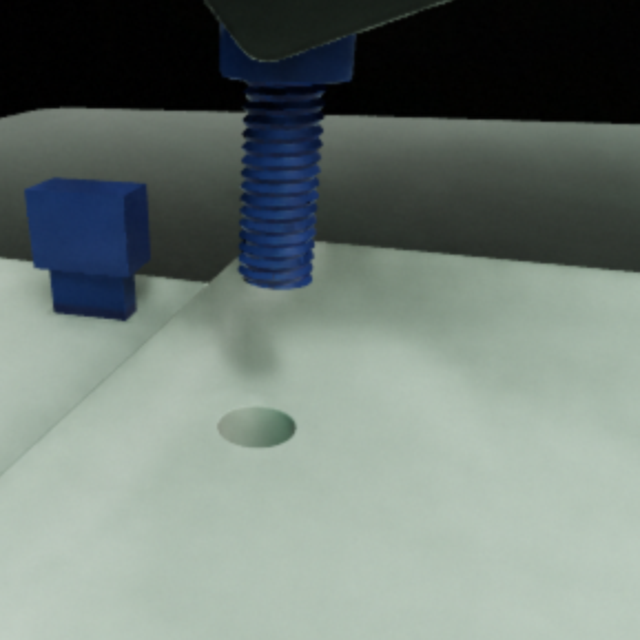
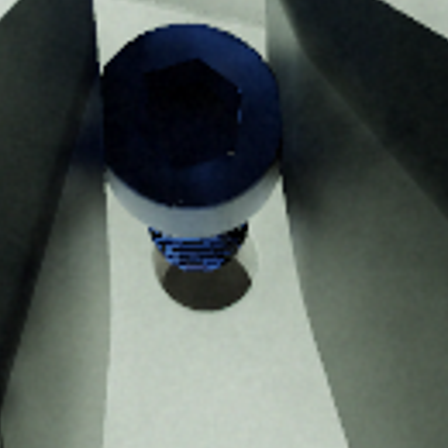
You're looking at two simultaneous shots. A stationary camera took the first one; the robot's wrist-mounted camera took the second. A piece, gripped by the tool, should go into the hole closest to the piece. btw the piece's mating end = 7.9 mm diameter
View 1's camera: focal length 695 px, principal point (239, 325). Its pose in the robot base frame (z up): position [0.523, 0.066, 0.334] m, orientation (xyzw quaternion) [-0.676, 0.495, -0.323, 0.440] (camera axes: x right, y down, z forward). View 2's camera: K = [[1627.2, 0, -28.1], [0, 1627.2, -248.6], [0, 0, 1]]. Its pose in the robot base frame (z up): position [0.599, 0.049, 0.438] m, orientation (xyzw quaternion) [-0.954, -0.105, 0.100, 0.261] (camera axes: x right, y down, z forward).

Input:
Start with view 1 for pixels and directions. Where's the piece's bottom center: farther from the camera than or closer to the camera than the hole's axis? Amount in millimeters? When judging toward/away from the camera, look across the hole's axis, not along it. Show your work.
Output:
View 1: bottom at (274, 276), hole at (256, 425)
View 2: bottom at (197, 219), hole at (205, 258)
Let g be the gap along the axis, d the offset away from view 1's camera, and s the offset to the right in view 1
s ≈ 1.7 mm
In view 1 it looks 15.6 mm out along the axis: 0.85 g + 0.53 d - 0.01 s = 15.6
In view 2 it looks -0.4 mm across the axis (right is positive): 1.0 d + 0.02 s = -0.4
Solving: g = 18.6 mm, d = -0.4 mm
Final answer: 0.4 mm closer
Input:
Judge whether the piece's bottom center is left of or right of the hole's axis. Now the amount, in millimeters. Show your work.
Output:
Bottom at (274, 276), hole at (256, 425)
Gap along the axis ≈ 18.7 mm
Pushed straight in, it lands at (271, 427)
Its miss has a component of 14.9 px right
Scale that way ≈ 8.54 px/mm
Offset = 14.9 / 8.54 = 1.7 mm
Final answer: 1.7 mm right
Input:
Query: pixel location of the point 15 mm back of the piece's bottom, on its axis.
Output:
(282, 131)
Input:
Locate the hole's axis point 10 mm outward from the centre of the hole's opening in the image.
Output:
(257, 348)
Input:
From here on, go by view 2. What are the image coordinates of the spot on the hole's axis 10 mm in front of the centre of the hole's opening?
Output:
(203, 227)
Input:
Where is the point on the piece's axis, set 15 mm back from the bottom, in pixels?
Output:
(192, 167)
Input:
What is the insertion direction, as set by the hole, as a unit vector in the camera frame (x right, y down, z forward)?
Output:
[0.14, 0.52, 0.84]
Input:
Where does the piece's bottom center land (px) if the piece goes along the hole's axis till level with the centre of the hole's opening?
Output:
(201, 278)
